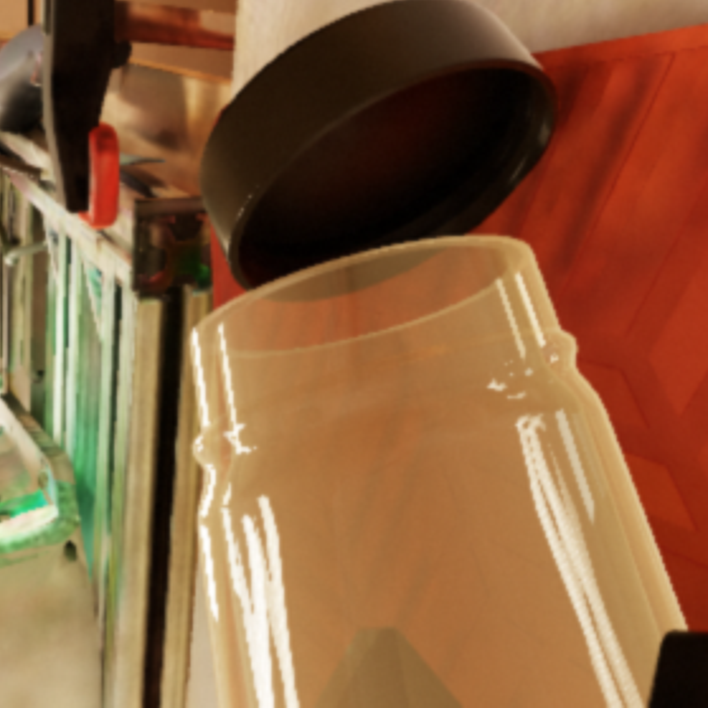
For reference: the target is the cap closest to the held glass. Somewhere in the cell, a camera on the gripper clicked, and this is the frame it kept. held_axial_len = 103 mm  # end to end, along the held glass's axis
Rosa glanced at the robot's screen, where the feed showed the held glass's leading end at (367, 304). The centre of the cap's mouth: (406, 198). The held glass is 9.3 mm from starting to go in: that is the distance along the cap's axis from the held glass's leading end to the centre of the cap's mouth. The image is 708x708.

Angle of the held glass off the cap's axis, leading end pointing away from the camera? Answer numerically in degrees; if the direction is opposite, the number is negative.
-5

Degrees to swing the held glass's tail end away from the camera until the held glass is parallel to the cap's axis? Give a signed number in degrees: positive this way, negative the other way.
-5

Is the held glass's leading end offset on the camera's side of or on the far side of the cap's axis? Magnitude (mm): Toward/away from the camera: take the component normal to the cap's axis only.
Far side, 2.6 mm

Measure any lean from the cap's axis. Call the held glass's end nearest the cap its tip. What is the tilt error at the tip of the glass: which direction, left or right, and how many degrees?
Right, 14°

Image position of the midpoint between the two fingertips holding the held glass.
(563, 669)

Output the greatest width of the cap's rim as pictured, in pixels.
355 px

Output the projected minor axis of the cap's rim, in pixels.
159 px

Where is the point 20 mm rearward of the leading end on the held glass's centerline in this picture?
(408, 467)

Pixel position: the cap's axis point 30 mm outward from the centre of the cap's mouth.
(531, 401)

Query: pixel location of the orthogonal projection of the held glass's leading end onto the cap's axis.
(440, 253)

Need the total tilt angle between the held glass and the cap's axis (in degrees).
15°
